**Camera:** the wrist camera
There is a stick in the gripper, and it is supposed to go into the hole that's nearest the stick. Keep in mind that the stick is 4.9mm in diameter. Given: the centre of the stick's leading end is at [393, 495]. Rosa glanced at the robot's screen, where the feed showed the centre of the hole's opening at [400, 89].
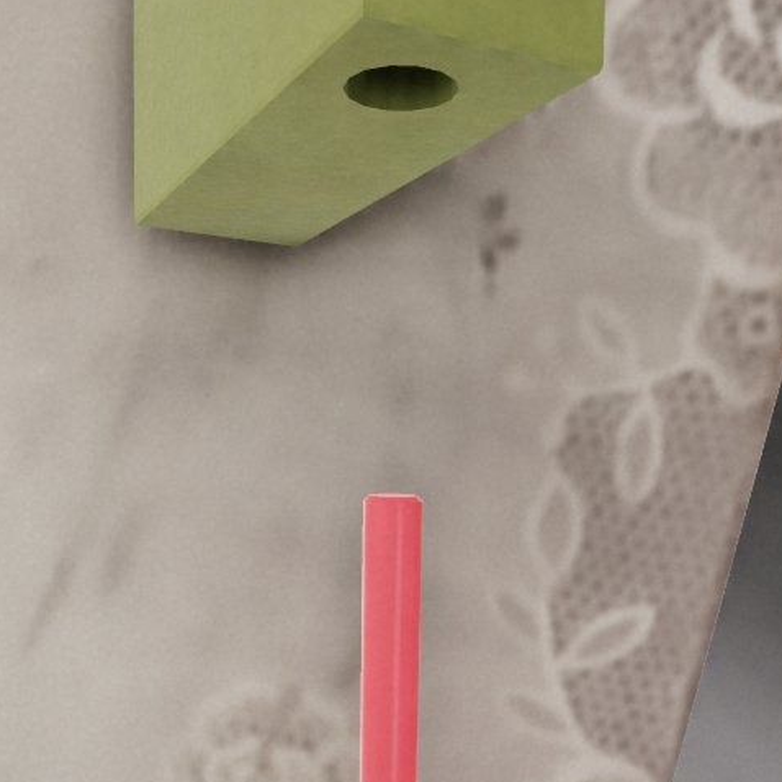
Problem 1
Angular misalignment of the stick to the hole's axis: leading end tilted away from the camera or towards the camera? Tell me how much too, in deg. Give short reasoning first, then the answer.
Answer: Leading end at [393, 495]
20 mm back along its center line: [389, 731]
If it were straight, that would be at [390, 736]
The difference has a component of 4.3 px away from the camera
At about 2.13 px/mm, that's 4.3 / 2.13 = 2.0 mm
Its rear end leans asin(2.0 / 20) = 6° that way, so its leading end points towards the camera
Answer: towards, 6°
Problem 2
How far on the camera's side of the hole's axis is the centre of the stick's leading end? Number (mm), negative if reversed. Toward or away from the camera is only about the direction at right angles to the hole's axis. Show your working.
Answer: Leading end at [393, 495], hole at [400, 89]
Gap along the axis ≈ 33.6 mm
Pushed straight in, it lands at [398, 72]
Its miss has a component of 16.5 px towards the camera
Scale that way ≈ 4.92 px/mm
Offset = 16.5 / 4.92 = 3.4 mm
Answer: 3.4
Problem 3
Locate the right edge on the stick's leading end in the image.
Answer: [423, 495]
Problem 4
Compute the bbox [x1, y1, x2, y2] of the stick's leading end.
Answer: [363, 493, 423, 497]
